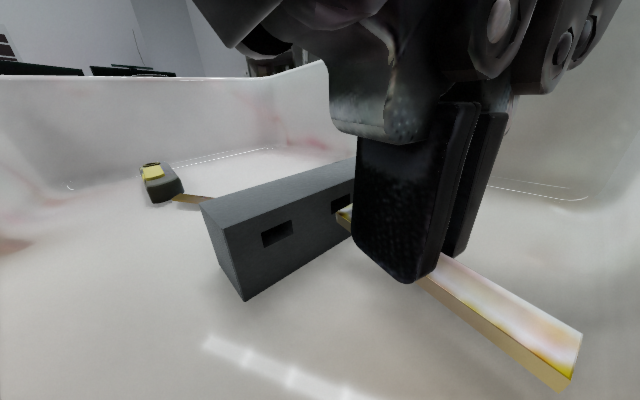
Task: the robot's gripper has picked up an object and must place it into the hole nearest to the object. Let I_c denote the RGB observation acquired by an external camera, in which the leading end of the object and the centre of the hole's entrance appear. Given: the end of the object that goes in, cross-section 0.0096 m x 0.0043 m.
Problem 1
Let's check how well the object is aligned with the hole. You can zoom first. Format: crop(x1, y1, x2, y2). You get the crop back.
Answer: crop(270, 150, 370, 250)
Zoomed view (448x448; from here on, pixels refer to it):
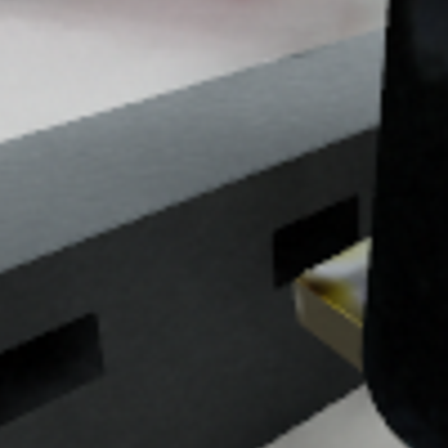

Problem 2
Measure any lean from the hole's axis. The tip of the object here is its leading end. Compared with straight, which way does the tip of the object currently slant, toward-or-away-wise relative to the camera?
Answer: Away from the camera

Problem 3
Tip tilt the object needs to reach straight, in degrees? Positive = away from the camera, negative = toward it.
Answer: -5.9°

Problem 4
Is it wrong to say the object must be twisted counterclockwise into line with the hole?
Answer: Yes

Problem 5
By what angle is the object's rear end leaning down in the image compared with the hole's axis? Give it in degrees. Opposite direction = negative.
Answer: 8.4

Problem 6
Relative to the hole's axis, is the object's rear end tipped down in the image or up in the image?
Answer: Down

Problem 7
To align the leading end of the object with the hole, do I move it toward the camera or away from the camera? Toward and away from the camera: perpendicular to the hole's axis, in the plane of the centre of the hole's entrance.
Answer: Away

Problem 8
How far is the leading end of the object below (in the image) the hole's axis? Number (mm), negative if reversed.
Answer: 2
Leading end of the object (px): [338, 273]
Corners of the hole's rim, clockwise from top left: [271, 231], [359, 192], [360, 248], [275, 290]
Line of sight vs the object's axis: 47.3°
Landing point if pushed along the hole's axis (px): [299, 257]
